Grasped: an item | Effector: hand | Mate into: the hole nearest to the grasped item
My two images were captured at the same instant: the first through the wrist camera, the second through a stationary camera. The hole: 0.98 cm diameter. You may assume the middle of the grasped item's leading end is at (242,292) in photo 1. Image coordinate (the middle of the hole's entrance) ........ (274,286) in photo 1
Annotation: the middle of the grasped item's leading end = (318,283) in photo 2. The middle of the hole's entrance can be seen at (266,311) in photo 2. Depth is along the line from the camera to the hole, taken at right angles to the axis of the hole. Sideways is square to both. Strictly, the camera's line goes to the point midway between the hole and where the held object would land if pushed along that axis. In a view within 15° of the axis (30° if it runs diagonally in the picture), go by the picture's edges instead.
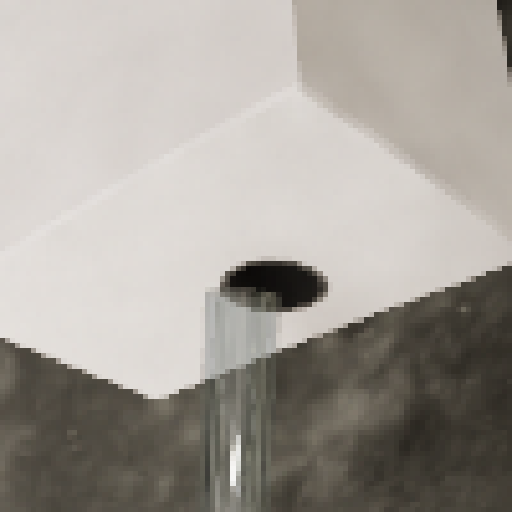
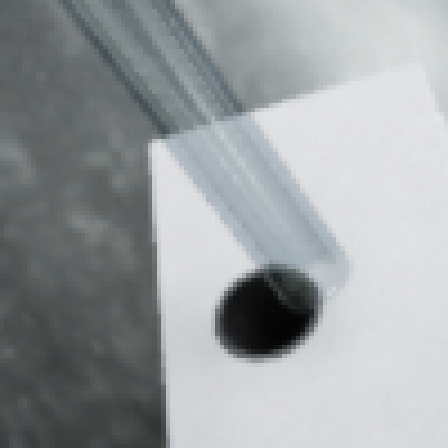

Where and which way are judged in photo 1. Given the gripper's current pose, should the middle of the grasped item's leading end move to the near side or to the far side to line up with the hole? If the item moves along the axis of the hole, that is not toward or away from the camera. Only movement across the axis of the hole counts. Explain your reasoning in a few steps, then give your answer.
Photo 1: leading end at (242,292), hole at (274,286)
Photo 2: leading end at (318,283), hole at (266,311)
Let g be the gap along the axis, d the offset away from photo 1's camera, and s the offset to the right in photo 1
s ≈ -3.3 mm
In photo 1 it looks 0.6 mm out along the axis: 0.86 g + 0.5 d + 0.01 s = 0.6
In photo 2 it looks 5.7 mm across the axis (right is positive): -0.55 d - 0.83 s = 5.7
Solving: g = 3.9 mm, d = -5.4 mm
Answer: Far side
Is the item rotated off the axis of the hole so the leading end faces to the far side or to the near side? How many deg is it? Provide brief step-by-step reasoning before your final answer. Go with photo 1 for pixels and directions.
If it were straight, the item would be seen about 60° from end-on
It's seen about 83° from end-on
Its rear end leans 83 - 60 = 23° to the far side, so its leading end points to the near side
Answer: Near side, 23°
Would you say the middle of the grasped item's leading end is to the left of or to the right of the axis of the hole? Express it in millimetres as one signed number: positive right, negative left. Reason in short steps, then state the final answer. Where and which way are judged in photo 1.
Leading end at (242,292), hole at (274,286)
Gap along the axis ≈ 3.8 mm
Pushed straight in, it lands at (241,260)
Its miss has a component of 32.2 px left
Scale that way ≈ 9.66 px/mm
Offset = 32.2 / 9.66 = 3.3 mm
Answer: -3.3
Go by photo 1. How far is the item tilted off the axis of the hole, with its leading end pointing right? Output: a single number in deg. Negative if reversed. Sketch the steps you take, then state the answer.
Leading end at (242,292)
10 mm back along its center line: (238,387)
If it were straight, that would be at (244,378)
The difference has a component of 6.2 px left
At about 10.01 px/mm, that's 6.2 / 10.01 = 0.6 mm
Its rear end leans asin(0.6 / 10) = 3° that way, so its leading end points right
Answer: 3
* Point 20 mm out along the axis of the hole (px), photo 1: (279,456)
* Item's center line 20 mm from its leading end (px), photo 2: (204,123)
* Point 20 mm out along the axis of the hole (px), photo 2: (202,186)
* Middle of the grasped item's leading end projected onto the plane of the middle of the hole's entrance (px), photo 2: (327,304)
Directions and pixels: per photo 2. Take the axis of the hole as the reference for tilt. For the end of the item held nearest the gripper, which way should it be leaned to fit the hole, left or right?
right
